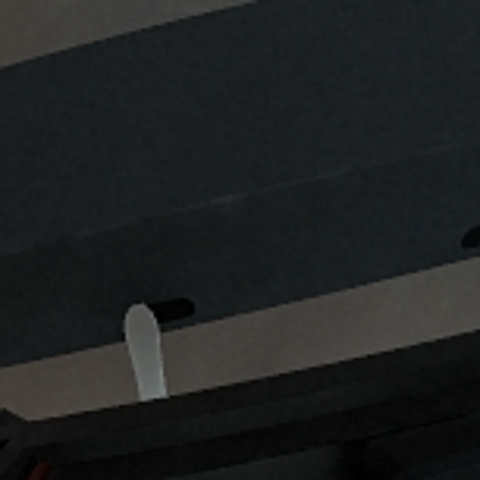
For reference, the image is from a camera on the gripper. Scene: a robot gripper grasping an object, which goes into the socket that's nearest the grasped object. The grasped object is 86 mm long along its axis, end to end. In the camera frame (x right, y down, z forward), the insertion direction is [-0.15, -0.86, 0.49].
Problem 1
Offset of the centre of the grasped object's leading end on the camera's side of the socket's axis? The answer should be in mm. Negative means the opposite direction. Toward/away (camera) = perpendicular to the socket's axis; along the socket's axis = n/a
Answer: +11
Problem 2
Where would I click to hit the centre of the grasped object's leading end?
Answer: (137, 307)
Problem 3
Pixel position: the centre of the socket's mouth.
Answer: (167, 311)
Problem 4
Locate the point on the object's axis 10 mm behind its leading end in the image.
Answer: (145, 353)
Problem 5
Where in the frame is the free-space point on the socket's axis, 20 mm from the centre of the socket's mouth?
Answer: (184, 402)
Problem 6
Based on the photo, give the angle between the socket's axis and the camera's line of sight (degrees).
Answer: 65
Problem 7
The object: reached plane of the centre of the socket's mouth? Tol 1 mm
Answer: no
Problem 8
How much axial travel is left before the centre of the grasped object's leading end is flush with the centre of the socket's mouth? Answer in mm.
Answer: 3 mm
